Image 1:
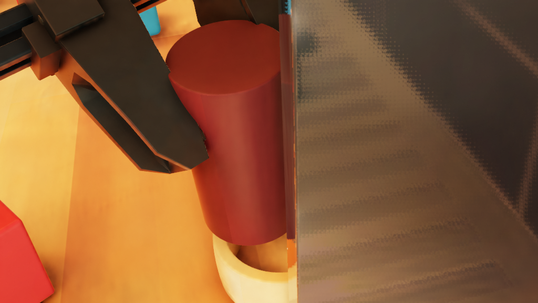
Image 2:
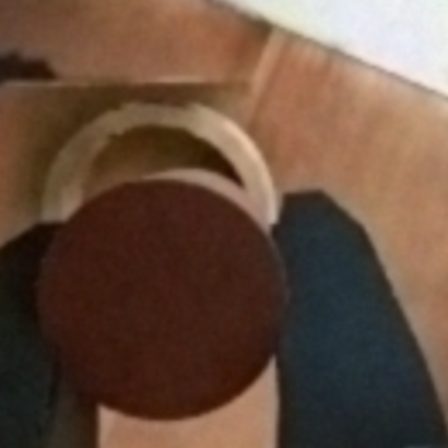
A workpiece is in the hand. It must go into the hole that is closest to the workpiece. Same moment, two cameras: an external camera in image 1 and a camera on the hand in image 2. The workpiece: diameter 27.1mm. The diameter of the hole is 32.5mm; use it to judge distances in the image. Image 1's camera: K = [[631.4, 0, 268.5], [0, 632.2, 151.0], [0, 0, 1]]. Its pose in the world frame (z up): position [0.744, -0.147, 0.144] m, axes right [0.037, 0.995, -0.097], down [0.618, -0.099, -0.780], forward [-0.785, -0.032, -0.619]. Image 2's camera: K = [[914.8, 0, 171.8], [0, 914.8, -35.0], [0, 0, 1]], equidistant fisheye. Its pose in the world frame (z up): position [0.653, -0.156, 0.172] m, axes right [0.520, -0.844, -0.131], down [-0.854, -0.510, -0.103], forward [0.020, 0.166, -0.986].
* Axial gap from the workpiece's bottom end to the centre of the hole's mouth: 9.6 mm
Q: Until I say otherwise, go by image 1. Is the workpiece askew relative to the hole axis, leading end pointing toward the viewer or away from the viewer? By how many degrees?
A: 6 degrees away
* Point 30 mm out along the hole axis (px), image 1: x=273, y=142
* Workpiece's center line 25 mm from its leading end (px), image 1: x=241, y=140
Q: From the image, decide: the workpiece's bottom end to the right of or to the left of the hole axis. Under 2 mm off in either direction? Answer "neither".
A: Left
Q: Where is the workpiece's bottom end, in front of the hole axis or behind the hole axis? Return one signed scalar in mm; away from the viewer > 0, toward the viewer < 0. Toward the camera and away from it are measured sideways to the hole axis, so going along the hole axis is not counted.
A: -0.2
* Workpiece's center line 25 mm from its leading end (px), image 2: x=176, y=271
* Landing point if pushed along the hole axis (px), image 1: x=256, y=230
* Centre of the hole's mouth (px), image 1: x=283, y=226
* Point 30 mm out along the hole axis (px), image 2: x=121, y=255
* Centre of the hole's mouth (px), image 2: x=154, y=219
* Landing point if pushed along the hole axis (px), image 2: x=193, y=240
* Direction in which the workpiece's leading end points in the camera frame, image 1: [0.09, 0.70, 0.70]
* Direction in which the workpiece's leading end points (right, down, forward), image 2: [0.07, 0.20, 0.98]
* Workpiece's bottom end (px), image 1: x=252, y=205
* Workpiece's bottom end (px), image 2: x=187, y=251
